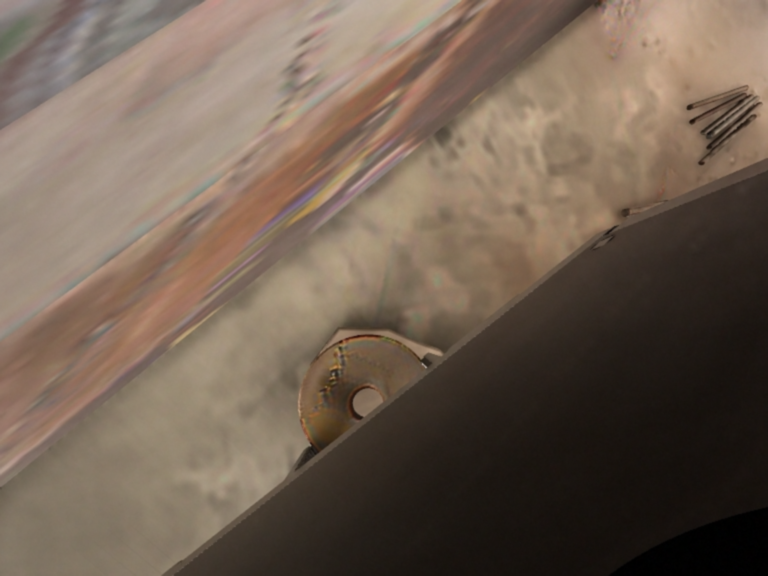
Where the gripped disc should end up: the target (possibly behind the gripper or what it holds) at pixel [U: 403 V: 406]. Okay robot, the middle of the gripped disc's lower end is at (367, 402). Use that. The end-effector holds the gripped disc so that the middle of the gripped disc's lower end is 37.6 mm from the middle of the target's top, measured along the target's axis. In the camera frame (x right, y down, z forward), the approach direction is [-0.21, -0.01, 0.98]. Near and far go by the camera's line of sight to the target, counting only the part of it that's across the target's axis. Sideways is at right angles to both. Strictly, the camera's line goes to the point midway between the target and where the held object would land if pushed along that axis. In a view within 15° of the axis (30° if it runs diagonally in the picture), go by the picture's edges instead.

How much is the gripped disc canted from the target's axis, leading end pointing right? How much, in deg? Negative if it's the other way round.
+5.6

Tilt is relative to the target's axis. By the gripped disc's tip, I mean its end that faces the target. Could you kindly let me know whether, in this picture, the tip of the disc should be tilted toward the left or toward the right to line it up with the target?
The tip should be tilted toward the left.

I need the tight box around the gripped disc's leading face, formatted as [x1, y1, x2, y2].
[299, 335, 433, 469]

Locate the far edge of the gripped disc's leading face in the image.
(401, 458)

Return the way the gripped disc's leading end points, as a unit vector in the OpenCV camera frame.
[-0.09, 0.01, 1.00]

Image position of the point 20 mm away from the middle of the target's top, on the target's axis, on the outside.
(412, 419)

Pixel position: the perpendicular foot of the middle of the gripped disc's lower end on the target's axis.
(422, 432)

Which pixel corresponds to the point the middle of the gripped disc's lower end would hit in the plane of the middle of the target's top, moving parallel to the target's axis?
(358, 380)

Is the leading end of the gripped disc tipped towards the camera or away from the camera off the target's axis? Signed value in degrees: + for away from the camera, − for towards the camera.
+4.9

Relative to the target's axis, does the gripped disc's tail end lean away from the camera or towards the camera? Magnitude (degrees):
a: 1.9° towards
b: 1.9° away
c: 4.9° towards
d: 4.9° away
c

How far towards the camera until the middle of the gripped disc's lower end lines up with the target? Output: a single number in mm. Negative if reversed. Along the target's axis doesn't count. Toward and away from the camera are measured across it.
-31.6

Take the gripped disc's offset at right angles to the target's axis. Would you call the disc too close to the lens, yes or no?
Yes

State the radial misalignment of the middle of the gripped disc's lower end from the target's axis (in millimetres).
35.5 mm
